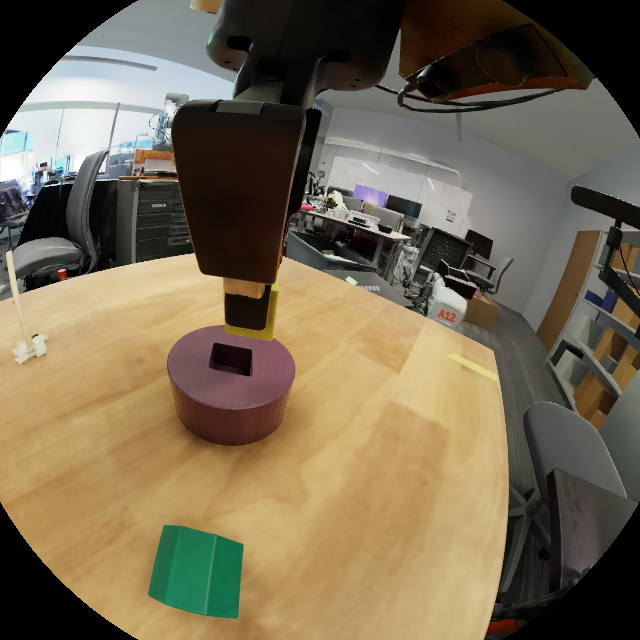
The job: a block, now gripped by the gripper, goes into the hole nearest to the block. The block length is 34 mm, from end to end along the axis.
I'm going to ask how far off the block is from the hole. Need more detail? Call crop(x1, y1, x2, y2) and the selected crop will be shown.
crop(160, 280, 310, 430)
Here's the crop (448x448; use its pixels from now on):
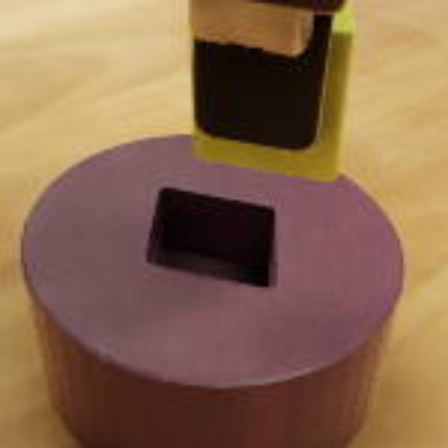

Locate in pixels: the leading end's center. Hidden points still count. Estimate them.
(267, 125)

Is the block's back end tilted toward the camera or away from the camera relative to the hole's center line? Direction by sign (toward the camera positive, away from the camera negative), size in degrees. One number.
10

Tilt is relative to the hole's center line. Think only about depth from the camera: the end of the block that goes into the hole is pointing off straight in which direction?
Away from the camera

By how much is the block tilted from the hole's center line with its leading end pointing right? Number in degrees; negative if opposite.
3

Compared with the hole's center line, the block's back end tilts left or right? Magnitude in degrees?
3 degrees left

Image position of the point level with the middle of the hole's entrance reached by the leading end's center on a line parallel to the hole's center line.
(254, 256)

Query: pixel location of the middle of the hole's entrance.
(213, 234)

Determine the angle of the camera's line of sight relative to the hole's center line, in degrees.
51

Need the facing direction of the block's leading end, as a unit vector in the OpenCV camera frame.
[-0.21, 0.77, 0.61]

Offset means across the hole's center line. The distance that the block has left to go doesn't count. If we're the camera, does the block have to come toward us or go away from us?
away from us

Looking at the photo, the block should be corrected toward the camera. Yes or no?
No

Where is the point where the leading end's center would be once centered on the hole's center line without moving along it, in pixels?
(222, 104)

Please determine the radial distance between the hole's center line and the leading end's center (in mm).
11.8

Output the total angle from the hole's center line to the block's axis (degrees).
11
